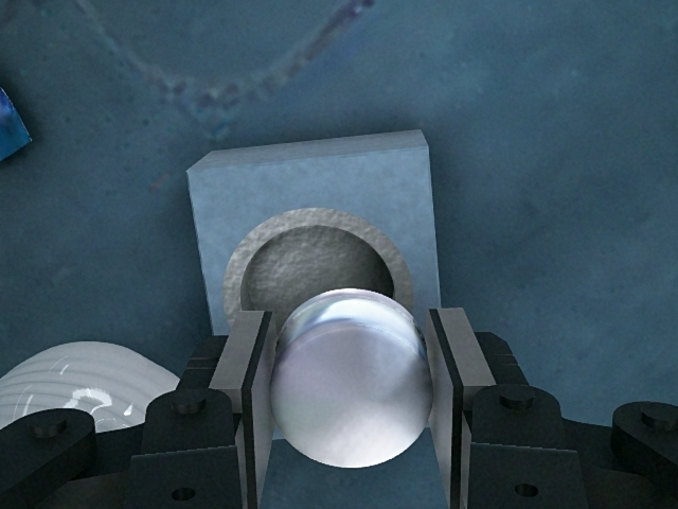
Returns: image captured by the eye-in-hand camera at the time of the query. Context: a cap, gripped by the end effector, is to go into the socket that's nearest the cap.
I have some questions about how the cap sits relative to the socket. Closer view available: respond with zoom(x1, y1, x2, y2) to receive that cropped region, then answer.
zoom(170, 130, 530, 490)
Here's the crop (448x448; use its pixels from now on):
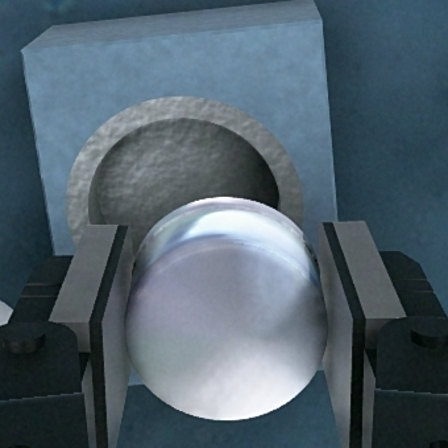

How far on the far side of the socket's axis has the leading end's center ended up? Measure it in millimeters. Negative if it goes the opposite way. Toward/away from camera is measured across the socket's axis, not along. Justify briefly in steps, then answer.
Leading end at (226, 279), socket at (184, 209)
Gap along the axis ≈ 22.2 mm
Pushed straight in, it lands at (229, 231)
Its miss has a component of 15.5 px away from the camera
Scale that way ≈ 5.13 px/mm
Offset = 15.5 / 5.13 = 3.0 mm
=> 3.0

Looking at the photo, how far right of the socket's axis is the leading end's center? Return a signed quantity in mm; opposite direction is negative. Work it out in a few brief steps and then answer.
Leading end at (226, 279), socket at (184, 209)
Gap along the axis ≈ 22.2 mm
Pushed straight in, it lands at (229, 231)
Its miss has a component of 47.7 px right
Scale that way ≈ 5.43 px/mm
Offset = 47.7 / 5.43 = 8.8 mm
=> 8.8

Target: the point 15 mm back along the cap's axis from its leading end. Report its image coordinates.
(225, 322)

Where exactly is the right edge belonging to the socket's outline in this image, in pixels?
(279, 222)

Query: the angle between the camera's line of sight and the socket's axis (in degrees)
20°

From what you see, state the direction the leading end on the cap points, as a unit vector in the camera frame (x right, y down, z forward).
[0.02, -0.31, 0.95]

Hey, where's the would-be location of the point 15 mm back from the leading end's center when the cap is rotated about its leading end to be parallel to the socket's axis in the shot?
(223, 319)
